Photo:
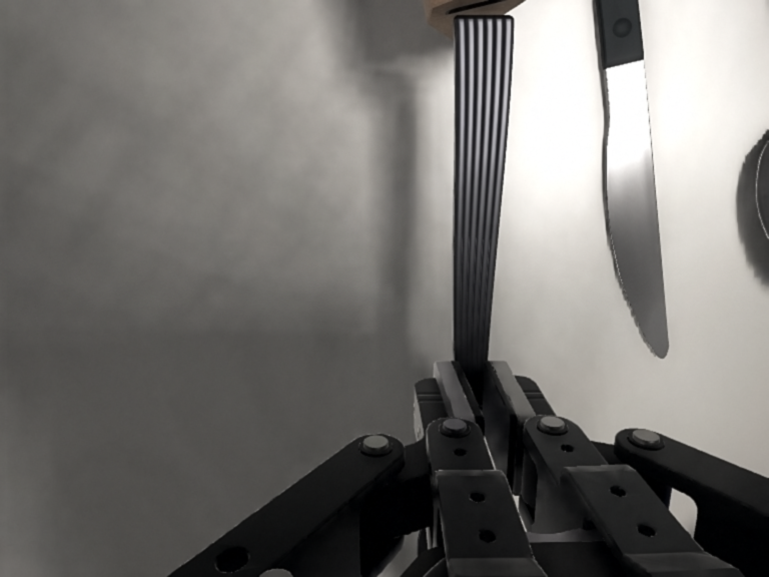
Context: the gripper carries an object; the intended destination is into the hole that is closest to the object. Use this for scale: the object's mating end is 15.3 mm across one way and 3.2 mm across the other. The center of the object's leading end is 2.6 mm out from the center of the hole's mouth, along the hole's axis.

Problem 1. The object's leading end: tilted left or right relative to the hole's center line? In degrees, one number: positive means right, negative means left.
12.7
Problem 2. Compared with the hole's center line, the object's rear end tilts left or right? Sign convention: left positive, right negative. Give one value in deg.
12.7
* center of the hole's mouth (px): (481, 4)
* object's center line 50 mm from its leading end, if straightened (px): (516, 210)
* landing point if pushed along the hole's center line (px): (482, 3)
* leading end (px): (483, 14)
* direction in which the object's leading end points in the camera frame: [0.00, -0.96, -0.26]
